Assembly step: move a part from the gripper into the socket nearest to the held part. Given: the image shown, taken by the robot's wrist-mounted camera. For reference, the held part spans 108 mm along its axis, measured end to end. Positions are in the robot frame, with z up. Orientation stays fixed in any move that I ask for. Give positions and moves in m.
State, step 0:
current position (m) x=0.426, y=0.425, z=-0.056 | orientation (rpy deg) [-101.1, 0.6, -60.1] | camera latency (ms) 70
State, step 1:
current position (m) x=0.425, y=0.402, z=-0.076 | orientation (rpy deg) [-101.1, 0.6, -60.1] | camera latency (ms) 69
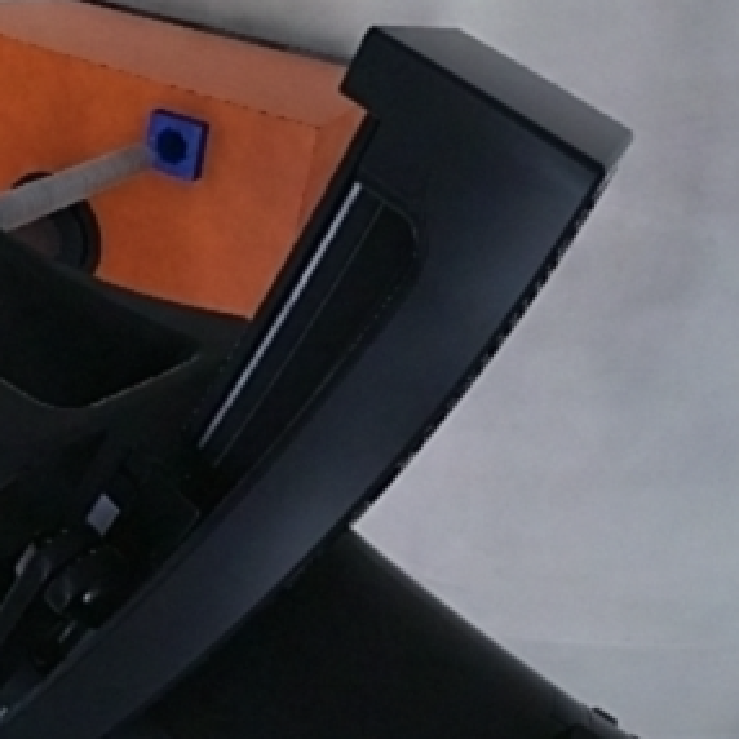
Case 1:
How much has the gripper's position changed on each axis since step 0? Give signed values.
x=-0.001, y=-0.023, z=-0.020
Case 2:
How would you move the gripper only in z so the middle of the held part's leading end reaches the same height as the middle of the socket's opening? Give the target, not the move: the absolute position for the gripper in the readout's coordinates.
x=0.425, y=0.402, z=-0.086
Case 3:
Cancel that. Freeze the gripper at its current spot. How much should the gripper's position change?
x=0.000, y=0.000, z=0.000
